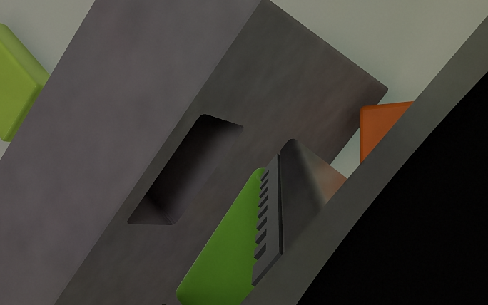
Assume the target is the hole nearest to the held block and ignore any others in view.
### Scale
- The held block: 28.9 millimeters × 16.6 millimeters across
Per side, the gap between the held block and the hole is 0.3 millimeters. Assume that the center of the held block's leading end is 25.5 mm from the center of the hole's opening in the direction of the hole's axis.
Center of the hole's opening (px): (186, 174)
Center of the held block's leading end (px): (240, 227)
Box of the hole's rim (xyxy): [124, 112, 245, 225]
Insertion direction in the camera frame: [-0.64, -0.62, 0.45]
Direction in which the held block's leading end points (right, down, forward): [-0.63, -0.64, 0.45]
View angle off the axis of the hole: 59.3°

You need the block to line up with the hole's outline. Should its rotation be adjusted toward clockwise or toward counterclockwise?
It should be adjusted toward clockwise.

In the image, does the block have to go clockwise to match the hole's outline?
Yes.

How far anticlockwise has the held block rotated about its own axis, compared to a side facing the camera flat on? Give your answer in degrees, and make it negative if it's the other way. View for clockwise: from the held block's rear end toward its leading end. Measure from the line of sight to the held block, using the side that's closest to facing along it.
31.2

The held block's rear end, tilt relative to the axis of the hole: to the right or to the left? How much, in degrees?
1.2° left

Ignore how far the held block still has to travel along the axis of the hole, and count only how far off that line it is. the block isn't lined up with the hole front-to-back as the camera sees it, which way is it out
forward, toward the camera
